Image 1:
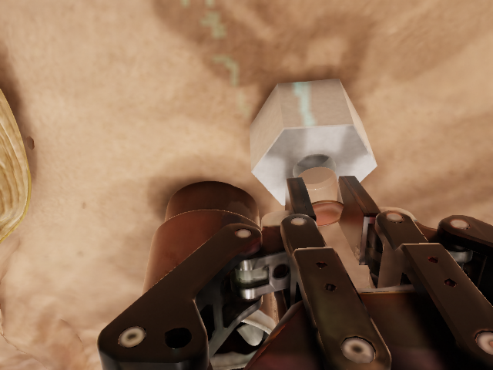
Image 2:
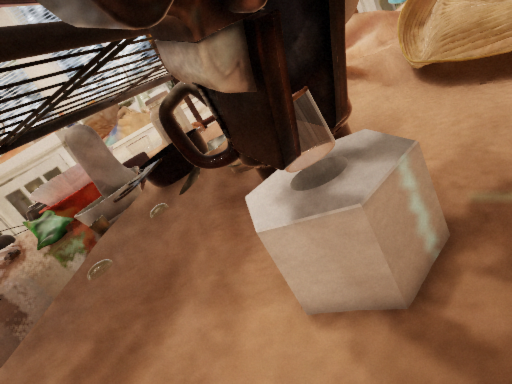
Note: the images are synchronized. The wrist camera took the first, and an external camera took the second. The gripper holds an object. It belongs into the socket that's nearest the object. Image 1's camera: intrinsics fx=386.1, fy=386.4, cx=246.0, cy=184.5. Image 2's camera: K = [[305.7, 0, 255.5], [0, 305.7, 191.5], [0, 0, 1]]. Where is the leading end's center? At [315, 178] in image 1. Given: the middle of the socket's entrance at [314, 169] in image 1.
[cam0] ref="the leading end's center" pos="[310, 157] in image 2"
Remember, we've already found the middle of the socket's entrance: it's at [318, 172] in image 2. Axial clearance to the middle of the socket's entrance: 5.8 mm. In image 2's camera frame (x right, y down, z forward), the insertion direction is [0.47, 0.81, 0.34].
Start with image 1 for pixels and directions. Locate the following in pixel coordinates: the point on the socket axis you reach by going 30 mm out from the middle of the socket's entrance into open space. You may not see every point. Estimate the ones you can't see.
[324, 221]
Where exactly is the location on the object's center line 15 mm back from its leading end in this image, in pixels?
[321, 206]
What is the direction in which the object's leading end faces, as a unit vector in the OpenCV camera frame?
[-0.04, -0.80, 0.59]
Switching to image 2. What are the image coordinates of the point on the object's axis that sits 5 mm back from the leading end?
[302, 143]
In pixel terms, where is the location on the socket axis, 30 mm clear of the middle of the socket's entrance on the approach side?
[275, 85]
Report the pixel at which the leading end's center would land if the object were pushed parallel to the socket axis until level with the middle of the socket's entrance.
[318, 172]
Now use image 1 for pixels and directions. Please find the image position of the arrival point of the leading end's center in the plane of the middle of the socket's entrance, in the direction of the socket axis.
[314, 169]
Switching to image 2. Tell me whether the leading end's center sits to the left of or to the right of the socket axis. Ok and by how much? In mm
0 mm
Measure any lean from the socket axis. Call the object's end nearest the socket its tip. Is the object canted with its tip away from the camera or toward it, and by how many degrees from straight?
Tip toward the camera, 4°
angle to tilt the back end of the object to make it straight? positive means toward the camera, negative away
+4°
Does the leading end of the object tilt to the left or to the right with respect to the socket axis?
Right
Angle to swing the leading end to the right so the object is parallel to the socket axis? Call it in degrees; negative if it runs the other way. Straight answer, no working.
-5
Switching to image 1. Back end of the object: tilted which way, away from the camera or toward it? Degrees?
Away from the camera, 7°
